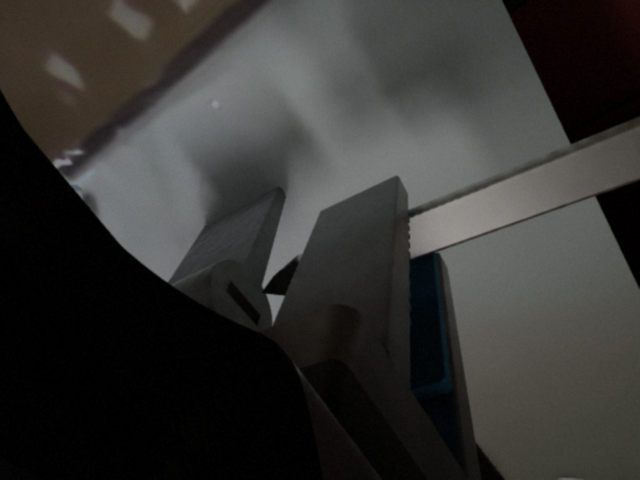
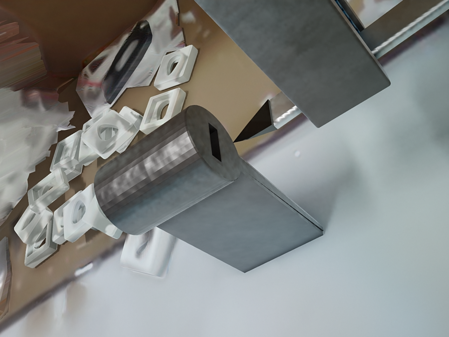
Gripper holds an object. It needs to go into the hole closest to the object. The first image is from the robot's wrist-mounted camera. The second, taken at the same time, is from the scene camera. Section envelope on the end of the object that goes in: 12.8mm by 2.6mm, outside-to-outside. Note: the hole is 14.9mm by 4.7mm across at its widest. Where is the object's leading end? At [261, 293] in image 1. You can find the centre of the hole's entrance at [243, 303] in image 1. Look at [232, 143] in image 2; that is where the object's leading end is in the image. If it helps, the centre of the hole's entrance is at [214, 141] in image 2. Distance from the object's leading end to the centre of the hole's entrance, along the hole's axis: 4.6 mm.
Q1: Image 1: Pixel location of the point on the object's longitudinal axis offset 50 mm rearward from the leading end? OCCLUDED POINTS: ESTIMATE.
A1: [417, 233]

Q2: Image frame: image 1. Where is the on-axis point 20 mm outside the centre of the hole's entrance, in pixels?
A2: [300, 278]

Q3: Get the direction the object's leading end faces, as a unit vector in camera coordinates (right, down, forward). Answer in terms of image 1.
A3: [-0.83, 0.35, 0.43]

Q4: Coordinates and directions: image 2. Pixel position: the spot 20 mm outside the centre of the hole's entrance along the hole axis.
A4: [264, 110]

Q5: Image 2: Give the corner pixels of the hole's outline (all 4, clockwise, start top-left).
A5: [208, 122], [217, 129], [221, 162], [212, 155]

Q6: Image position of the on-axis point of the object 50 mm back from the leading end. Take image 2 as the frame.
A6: [363, 47]

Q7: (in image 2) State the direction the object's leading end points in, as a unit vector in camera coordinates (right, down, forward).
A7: [-0.72, 0.51, 0.47]

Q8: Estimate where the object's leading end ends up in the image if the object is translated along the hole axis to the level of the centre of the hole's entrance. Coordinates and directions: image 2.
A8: [221, 149]

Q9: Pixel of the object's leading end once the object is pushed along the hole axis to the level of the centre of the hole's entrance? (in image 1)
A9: [248, 298]

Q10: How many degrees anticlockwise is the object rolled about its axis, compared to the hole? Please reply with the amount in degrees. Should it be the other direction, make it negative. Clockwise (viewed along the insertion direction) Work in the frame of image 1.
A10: -6

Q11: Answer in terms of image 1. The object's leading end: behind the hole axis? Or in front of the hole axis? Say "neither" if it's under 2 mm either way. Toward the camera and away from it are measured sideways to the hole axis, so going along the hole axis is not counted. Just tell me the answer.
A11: behind

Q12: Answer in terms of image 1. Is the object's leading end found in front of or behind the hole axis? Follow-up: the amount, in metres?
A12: behind, 0.0036 m

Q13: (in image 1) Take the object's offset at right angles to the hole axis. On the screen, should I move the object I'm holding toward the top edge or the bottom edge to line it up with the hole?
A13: bottom

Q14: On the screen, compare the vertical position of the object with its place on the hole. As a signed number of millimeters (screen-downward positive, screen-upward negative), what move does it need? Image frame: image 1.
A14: +0.7 mm

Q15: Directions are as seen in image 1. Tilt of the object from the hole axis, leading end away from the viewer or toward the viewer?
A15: away

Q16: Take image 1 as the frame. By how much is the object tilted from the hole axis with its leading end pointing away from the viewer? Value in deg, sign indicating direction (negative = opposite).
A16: 4

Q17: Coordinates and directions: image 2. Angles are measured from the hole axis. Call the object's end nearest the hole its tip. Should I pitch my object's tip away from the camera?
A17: No.

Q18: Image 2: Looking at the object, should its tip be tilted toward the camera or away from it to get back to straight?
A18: toward

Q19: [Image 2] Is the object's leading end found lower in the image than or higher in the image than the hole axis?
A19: lower

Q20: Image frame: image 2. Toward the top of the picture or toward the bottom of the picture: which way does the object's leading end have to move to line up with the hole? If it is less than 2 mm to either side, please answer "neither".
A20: up
